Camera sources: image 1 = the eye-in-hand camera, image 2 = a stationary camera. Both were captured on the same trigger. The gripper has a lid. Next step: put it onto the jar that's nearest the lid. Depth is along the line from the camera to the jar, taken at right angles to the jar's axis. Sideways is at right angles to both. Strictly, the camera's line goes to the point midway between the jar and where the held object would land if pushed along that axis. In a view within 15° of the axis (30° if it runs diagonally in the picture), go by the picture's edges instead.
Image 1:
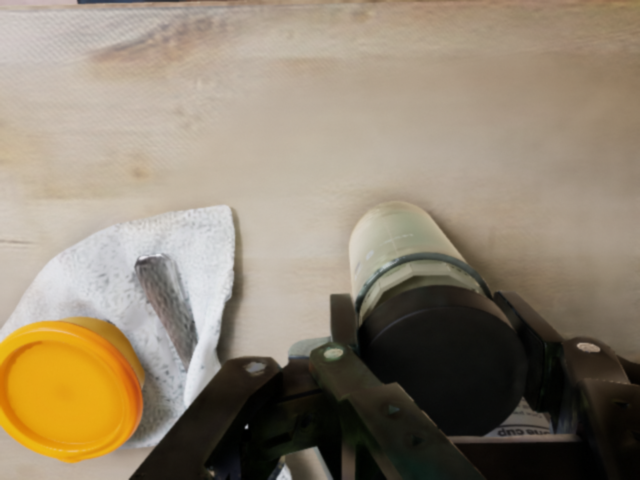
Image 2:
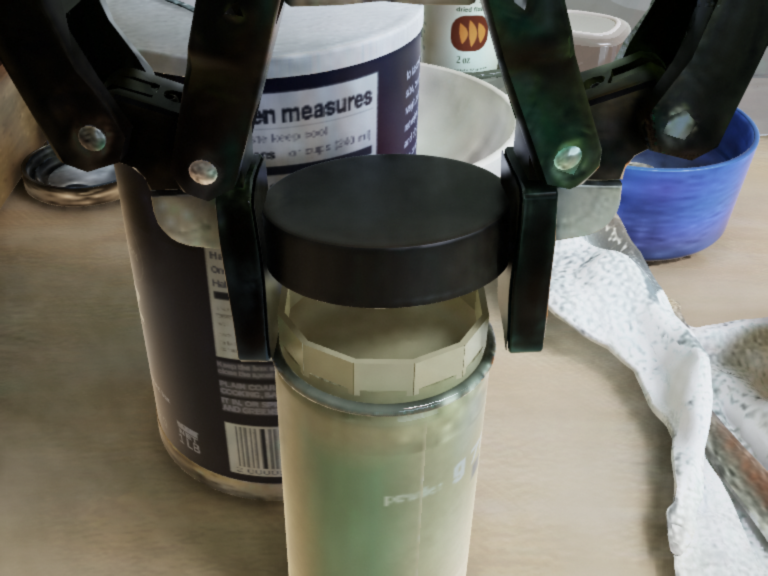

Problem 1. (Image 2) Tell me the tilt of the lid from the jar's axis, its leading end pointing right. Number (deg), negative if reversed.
2.9
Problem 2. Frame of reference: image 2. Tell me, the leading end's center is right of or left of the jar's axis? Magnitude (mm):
right, 1.0 mm
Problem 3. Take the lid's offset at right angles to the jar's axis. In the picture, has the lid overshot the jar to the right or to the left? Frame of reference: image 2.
It has overshot to the right.
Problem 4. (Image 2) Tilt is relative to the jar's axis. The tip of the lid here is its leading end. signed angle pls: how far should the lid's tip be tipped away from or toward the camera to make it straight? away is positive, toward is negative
+6.5°
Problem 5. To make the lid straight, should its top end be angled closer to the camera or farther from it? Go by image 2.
It should be angled closer to the camera.
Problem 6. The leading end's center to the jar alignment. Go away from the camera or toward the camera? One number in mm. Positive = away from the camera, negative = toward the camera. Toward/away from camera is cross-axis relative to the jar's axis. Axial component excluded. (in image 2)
-2.7
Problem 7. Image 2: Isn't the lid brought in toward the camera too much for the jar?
No
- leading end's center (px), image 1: (431, 357)
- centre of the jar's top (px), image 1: (429, 333)
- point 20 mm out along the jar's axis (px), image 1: (442, 366)
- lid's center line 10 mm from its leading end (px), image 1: (439, 378)
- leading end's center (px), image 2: (388, 249)
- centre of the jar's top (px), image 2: (382, 298)
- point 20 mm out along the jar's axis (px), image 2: (384, 214)
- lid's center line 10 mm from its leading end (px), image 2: (387, 203)
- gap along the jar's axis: 10.3 mm
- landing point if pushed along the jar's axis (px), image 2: (387, 291)
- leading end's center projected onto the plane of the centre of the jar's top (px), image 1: (425, 341)
